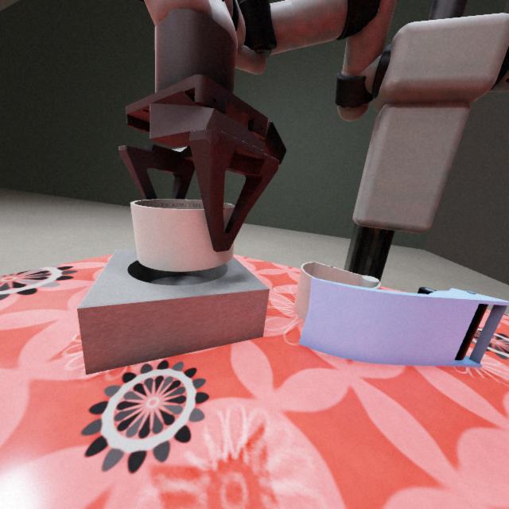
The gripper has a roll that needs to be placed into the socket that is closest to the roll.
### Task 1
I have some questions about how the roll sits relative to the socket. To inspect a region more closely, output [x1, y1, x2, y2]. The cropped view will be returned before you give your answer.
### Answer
[80, 180, 290, 390]
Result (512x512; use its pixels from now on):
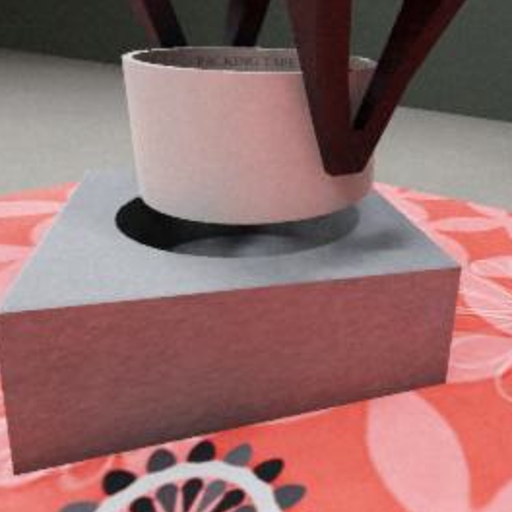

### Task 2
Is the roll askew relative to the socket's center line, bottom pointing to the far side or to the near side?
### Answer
far side

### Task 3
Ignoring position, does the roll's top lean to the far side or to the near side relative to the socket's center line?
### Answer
near side

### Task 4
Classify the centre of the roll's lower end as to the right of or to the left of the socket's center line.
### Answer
right
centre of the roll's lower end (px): [264, 179]
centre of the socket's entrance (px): [247, 210]
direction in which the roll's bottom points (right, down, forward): [-0.06, 0.94, 0.32]
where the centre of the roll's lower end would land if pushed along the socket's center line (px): [264, 207]
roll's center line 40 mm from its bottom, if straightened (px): [267, 72]
